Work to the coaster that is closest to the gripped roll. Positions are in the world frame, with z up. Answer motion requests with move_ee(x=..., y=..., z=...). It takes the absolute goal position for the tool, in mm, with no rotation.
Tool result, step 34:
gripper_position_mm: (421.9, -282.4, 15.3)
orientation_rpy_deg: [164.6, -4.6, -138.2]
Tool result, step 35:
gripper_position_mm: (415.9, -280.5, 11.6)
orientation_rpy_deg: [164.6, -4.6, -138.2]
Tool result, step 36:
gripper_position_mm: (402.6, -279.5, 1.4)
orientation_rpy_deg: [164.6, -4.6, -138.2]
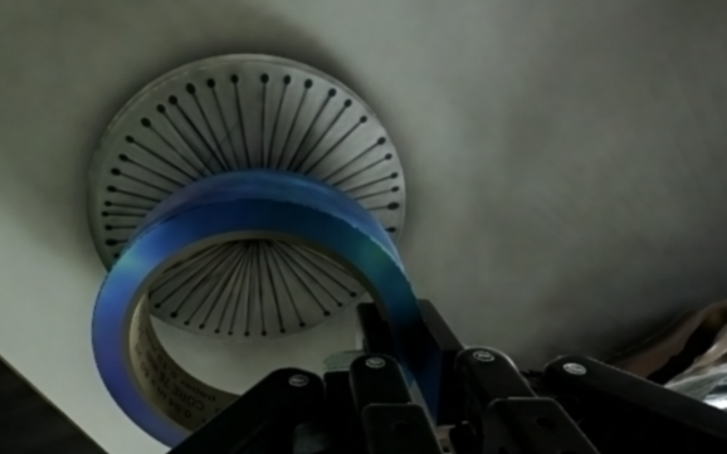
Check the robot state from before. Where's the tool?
(402.6, -279.5, 1.4)

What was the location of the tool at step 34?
(421.9, -282.4, 15.3)
